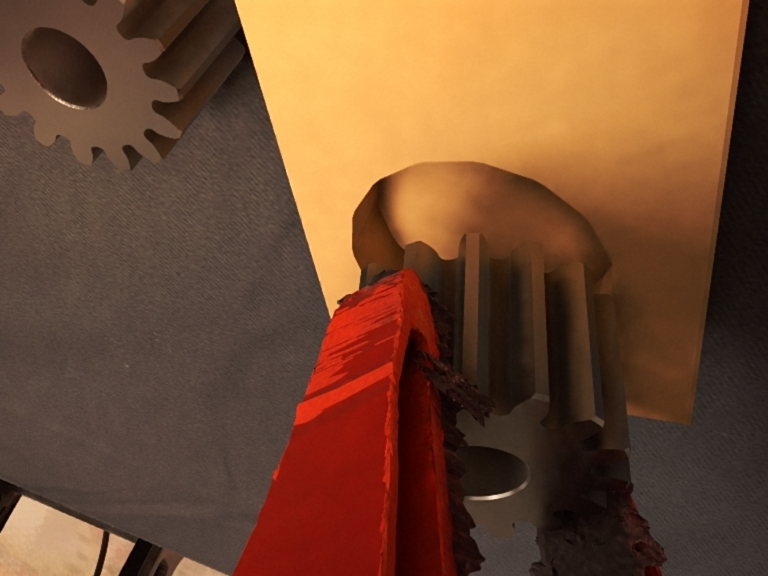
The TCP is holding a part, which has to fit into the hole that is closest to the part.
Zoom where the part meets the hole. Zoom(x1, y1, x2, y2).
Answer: zoom(220, 90, 690, 560)
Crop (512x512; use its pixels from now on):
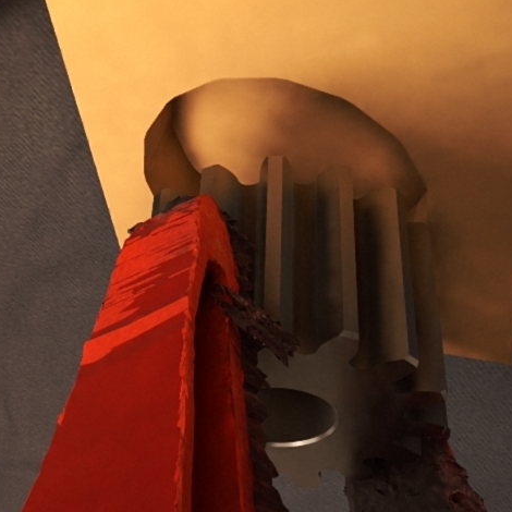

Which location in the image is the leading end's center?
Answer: (279, 256)

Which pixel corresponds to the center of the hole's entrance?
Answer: (279, 193)

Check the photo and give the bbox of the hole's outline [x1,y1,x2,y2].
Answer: [143, 77, 426, 289]

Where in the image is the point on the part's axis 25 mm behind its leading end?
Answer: (275, 414)

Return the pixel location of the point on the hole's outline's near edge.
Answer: (316, 87)

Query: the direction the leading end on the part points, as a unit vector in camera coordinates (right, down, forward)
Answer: [0.08, -0.77, 0.63]

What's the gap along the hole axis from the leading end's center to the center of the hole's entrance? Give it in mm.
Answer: 11 mm

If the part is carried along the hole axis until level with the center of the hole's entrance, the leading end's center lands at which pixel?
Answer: (298, 200)

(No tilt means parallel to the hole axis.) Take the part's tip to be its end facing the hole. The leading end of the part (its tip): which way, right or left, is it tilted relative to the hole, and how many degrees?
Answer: Left, 14°

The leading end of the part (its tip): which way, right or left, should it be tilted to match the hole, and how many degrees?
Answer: Right, 14°

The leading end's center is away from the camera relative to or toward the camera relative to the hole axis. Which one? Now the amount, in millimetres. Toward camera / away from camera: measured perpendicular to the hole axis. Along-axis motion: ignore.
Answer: 0 mm

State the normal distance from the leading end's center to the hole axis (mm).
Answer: 3 mm
